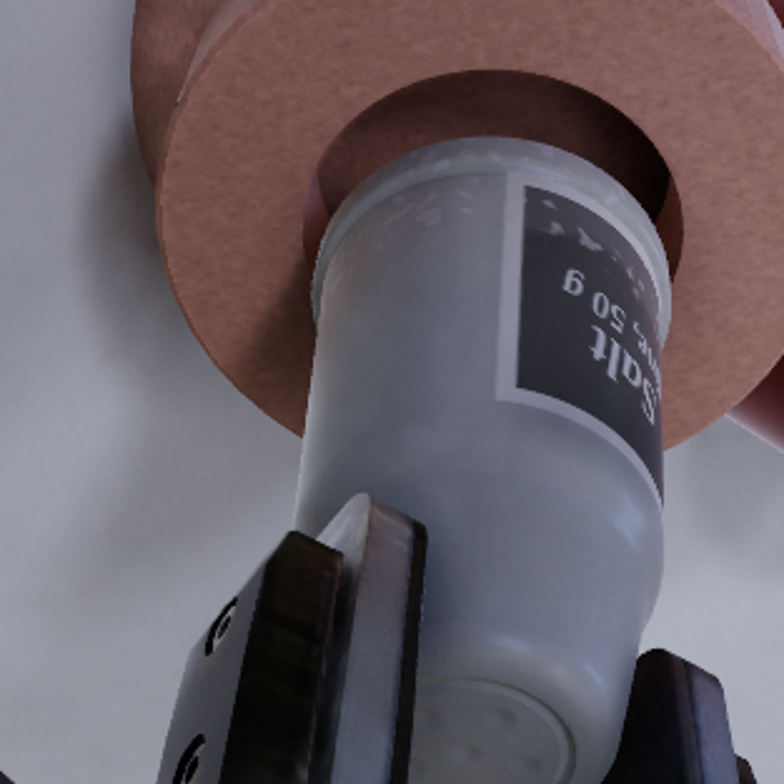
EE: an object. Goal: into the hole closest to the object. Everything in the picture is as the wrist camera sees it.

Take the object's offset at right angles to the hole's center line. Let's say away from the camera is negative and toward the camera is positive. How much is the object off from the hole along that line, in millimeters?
-6.1 mm

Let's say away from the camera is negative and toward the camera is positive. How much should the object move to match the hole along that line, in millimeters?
+6.1 mm

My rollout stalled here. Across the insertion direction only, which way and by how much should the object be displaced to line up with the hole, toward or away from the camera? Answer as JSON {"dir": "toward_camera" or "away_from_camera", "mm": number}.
{"dir": "toward_camera", "mm": 6.1}
